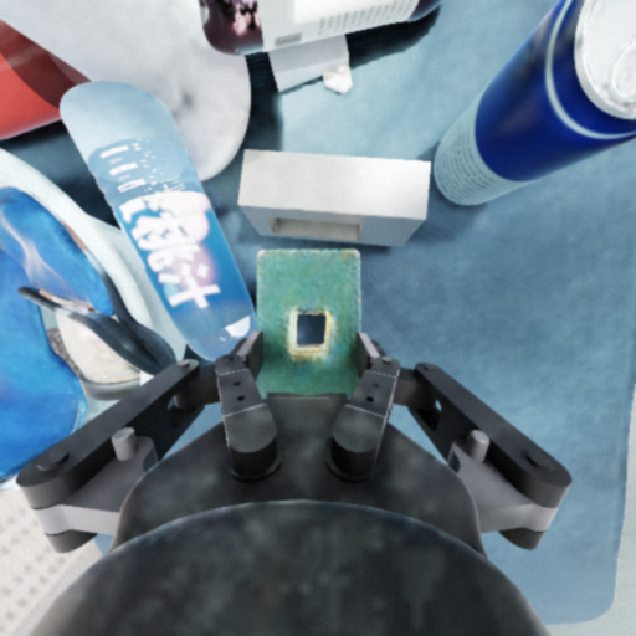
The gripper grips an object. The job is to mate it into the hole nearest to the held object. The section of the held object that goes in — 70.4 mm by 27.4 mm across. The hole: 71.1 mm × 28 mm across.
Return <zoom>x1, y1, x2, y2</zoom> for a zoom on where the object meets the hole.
<zoom>160, 190, 440, 470</zoom>
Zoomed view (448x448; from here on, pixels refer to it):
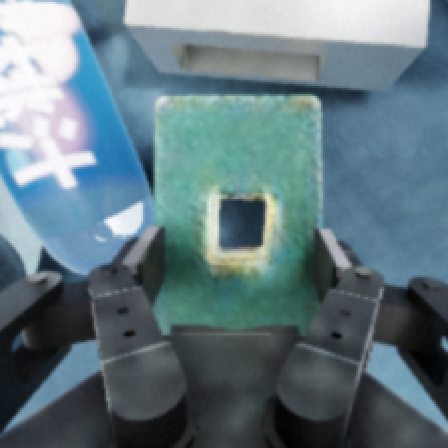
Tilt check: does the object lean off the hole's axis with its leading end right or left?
left
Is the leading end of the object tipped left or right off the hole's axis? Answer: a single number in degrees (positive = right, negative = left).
-6
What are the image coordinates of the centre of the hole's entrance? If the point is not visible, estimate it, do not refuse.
(247, 63)
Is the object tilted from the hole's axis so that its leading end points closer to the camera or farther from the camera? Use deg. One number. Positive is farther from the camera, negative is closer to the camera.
-4
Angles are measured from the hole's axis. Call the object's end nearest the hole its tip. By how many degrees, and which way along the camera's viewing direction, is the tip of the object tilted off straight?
4° toward the camera
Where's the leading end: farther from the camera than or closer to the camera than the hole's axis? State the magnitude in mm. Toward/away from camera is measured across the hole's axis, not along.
closer, 10.2 mm
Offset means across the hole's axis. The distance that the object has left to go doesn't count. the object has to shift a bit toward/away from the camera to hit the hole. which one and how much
away, 10.2 mm
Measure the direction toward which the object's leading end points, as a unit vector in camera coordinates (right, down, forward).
[0.00, -1.00, -0.04]
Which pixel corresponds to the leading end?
(239, 101)
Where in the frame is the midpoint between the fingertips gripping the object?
(239, 249)
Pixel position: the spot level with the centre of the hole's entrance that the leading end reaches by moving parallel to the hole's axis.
(244, 52)
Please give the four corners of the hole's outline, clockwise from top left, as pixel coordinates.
(167, 42), (326, 55), (317, 81), (182, 69)
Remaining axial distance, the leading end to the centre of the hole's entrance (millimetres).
22.5 mm
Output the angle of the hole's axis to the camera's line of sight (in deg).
66 degrees
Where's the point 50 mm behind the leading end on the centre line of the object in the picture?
(239, 212)
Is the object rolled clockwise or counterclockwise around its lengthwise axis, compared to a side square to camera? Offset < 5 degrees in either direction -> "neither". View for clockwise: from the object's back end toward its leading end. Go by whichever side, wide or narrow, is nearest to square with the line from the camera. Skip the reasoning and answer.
neither
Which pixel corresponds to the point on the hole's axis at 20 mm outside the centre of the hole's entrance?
(243, 103)
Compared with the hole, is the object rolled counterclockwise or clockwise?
clockwise
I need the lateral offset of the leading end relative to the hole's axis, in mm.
10.4 mm
